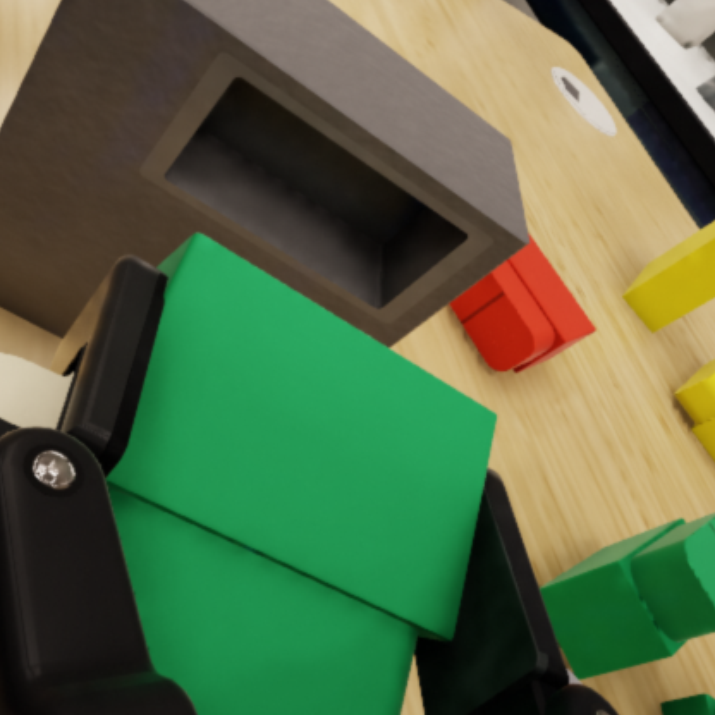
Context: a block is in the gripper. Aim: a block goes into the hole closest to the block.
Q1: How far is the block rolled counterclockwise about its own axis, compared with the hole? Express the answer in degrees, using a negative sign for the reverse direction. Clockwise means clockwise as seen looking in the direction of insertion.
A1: 0

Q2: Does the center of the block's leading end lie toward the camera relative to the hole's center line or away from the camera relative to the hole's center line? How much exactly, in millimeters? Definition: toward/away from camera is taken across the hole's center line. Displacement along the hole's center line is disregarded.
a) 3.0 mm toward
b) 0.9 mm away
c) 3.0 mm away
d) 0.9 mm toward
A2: a

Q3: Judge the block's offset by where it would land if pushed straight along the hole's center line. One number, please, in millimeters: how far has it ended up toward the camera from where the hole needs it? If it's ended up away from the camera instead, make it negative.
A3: +3.0 mm

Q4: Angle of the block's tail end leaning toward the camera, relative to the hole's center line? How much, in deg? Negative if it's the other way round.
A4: -17

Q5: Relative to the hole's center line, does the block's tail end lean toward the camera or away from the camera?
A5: Away
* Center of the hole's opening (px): [316, 207]
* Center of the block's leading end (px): [312, 350]
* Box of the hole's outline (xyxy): [162, 74, 470, 310]
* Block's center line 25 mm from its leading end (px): [265, 483]
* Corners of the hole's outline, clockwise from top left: [237, 74], [470, 236], [379, 310], [162, 177]
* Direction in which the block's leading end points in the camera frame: [0.32, -0.81, 0.49]
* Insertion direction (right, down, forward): [0.12, -0.67, 0.73]

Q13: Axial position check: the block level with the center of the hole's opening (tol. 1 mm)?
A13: No
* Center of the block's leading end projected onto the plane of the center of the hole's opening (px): [333, 198]
